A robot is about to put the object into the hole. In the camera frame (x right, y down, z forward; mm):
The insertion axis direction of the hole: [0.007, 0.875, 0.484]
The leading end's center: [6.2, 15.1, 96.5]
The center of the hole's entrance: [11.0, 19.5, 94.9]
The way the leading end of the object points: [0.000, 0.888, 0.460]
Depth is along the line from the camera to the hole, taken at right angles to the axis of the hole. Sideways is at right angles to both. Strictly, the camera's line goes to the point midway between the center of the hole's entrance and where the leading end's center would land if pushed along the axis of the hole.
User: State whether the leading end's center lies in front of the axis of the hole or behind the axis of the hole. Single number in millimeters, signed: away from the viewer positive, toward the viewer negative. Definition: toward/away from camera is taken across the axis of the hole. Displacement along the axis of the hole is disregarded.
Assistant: 2.9
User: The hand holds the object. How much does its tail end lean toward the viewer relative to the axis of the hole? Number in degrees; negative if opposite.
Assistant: -2
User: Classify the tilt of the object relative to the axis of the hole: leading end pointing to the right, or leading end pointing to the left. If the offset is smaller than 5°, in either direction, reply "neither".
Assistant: neither
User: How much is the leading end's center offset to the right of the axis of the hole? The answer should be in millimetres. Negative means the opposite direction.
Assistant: -5.1
